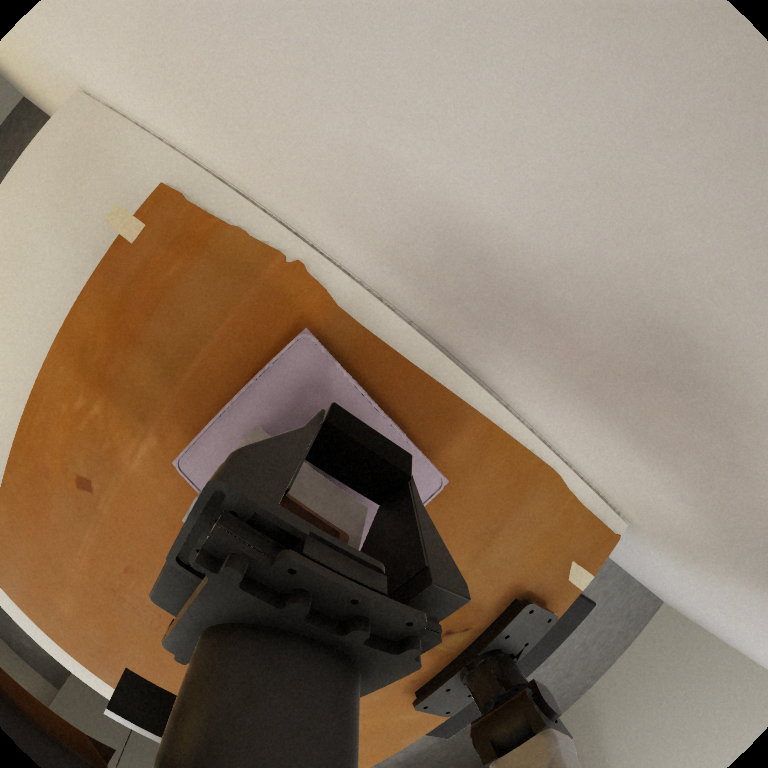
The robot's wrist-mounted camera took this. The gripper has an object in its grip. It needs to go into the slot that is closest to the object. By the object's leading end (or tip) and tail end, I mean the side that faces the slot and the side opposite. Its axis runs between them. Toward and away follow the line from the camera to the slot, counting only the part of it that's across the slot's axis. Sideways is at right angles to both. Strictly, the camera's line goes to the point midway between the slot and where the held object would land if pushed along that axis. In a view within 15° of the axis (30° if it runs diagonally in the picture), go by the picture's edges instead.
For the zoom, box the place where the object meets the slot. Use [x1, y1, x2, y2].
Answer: [170, 360, 400, 590]
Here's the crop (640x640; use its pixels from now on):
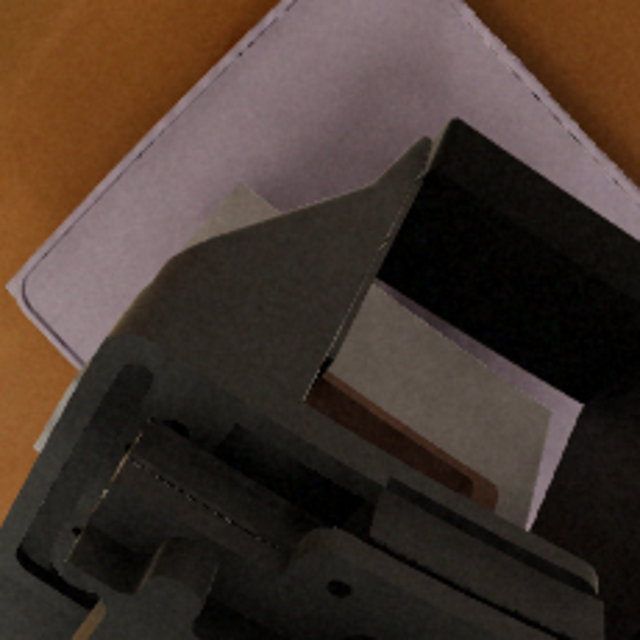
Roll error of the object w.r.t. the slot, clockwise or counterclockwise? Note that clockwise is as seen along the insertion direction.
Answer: counterclockwise
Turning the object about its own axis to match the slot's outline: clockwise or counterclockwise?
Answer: clockwise
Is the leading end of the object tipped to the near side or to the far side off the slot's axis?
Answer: far side
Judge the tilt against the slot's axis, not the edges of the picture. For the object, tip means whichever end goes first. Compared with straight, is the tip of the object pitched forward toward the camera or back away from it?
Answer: The tip is pitched back away from the camera.
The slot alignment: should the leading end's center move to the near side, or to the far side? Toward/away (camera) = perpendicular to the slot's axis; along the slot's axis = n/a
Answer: near side
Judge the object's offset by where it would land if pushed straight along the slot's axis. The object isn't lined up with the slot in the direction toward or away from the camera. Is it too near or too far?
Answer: Too far
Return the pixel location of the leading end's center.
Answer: (481, 306)
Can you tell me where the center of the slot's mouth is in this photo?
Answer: (346, 446)
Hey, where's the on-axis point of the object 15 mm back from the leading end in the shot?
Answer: (528, 259)
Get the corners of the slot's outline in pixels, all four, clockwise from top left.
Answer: (250, 324), (475, 481), (450, 566), (200, 399)
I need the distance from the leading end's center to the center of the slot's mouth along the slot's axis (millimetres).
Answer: 27.1 mm
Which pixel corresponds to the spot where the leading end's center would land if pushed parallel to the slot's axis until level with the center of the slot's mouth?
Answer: (404, 383)
